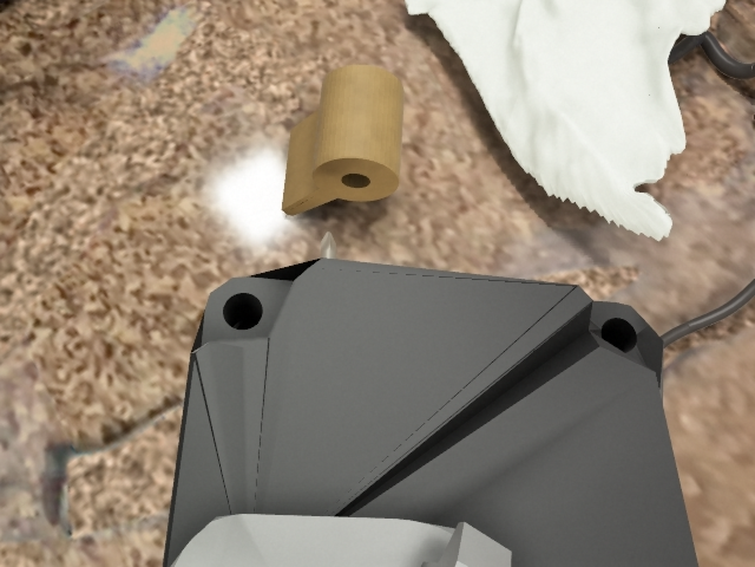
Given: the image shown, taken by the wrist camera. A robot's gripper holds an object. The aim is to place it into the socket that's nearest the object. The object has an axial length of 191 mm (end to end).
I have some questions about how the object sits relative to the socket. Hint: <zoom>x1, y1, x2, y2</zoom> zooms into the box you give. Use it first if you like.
<zoom>260, 100, 430, 270</zoom>
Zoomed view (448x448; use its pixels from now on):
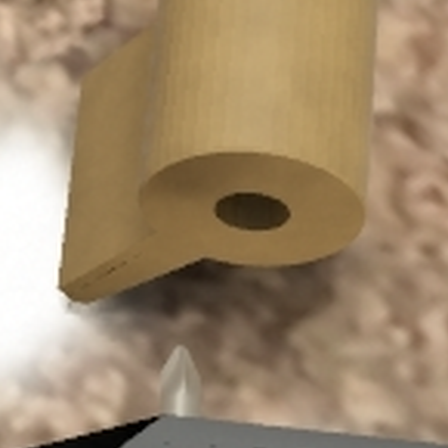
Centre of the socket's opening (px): (252, 212)
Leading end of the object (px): (181, 347)
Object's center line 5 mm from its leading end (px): (180, 377)
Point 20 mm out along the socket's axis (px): (241, 346)
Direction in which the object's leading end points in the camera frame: [-0.03, -0.79, 0.61]
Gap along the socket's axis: 24 mm
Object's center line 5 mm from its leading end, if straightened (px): (178, 383)
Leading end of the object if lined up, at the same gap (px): (239, 371)
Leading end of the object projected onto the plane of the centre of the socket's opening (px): (196, 185)
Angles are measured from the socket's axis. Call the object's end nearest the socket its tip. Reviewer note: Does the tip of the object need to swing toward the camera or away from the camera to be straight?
The tip needs to swing 17.1° toward the camera.
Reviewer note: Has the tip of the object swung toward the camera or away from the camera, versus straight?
The tip has swung 17.1° away from the camera.
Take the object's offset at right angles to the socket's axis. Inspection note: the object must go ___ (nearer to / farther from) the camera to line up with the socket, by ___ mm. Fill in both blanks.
Farther from, 6 mm
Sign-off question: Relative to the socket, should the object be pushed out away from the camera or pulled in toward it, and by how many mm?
Out away from the camera, 6 mm
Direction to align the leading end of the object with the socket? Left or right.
Right
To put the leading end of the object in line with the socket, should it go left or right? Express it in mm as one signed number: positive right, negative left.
8
